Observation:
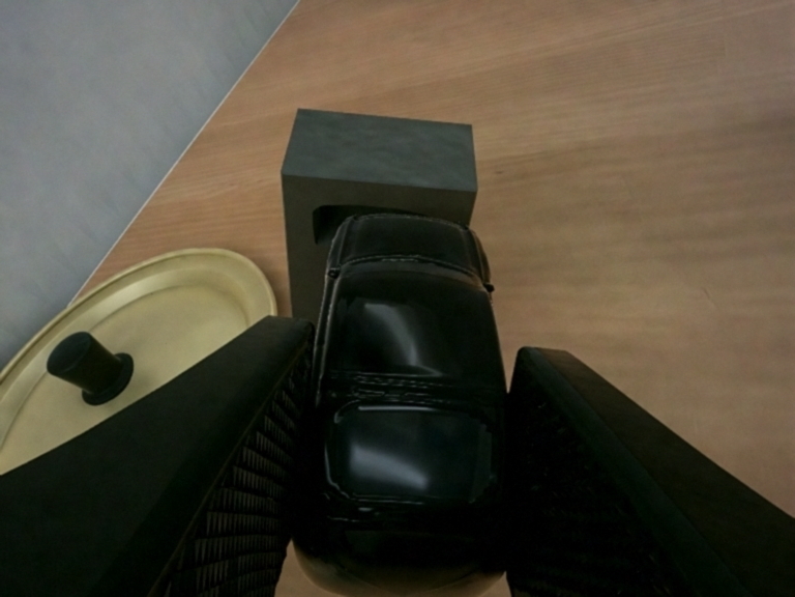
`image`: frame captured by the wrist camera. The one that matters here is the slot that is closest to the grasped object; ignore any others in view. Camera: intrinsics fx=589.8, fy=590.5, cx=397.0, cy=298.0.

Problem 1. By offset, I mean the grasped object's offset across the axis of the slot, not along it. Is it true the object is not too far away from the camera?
Yes

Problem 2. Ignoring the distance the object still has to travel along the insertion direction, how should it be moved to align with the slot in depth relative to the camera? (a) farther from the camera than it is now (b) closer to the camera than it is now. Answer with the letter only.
a

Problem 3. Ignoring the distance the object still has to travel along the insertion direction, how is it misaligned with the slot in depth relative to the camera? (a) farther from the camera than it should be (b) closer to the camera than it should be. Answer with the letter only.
b

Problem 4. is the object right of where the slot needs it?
yes

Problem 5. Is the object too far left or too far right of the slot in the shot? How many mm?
Right, 7.6 mm

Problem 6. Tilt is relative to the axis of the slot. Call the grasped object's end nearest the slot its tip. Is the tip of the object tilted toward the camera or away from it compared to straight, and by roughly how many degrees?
Away from the camera, 5°
